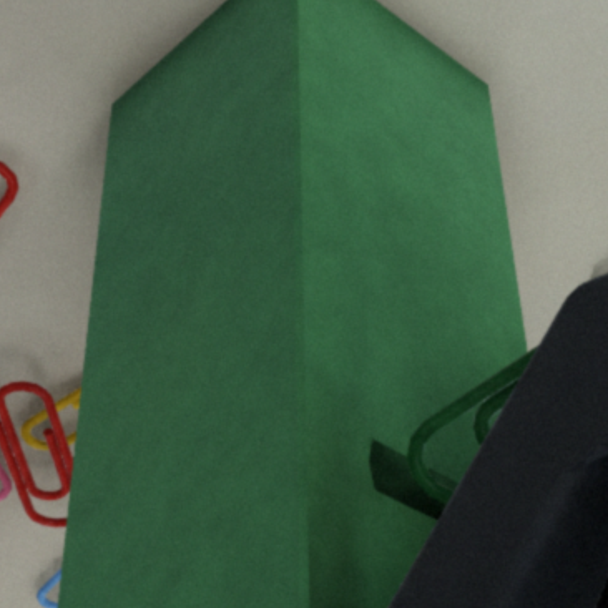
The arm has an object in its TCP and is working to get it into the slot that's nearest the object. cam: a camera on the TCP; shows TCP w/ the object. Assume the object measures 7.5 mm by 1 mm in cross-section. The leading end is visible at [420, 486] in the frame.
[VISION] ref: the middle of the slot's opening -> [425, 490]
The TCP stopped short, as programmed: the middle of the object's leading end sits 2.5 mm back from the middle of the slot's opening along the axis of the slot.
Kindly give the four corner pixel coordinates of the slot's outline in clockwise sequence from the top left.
[367, 436], [476, 492], [481, 542], [370, 487]

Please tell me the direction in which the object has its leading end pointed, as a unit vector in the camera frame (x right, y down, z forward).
[-0.78, 0.52, 0.34]

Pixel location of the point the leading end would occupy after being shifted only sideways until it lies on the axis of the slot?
[450, 473]

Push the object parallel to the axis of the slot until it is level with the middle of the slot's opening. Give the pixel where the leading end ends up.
[395, 503]

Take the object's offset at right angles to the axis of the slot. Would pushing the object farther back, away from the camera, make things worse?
No

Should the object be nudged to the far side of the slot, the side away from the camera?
Yes

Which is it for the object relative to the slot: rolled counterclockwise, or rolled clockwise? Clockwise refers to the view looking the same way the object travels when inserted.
Clockwise

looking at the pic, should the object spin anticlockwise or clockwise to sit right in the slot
anticlockwise
